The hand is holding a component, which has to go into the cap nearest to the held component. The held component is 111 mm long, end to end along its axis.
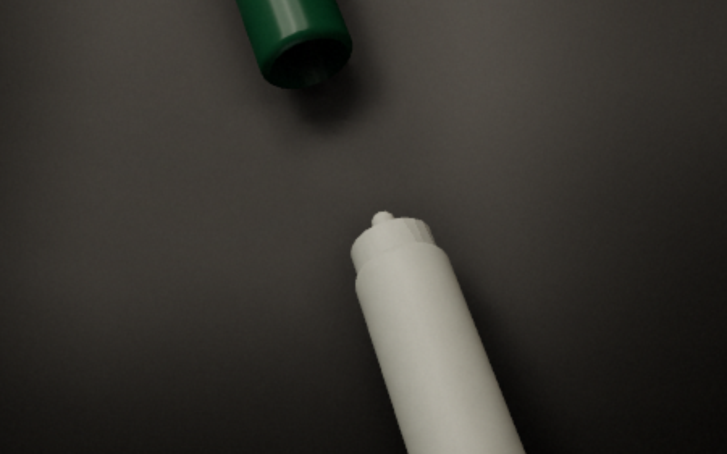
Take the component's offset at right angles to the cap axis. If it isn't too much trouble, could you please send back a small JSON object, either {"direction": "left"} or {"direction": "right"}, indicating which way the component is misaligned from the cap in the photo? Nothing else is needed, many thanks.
{"direction": "right"}
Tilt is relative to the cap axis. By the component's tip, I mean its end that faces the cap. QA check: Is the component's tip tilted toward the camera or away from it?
The tip is tilted 12° away from the camera.
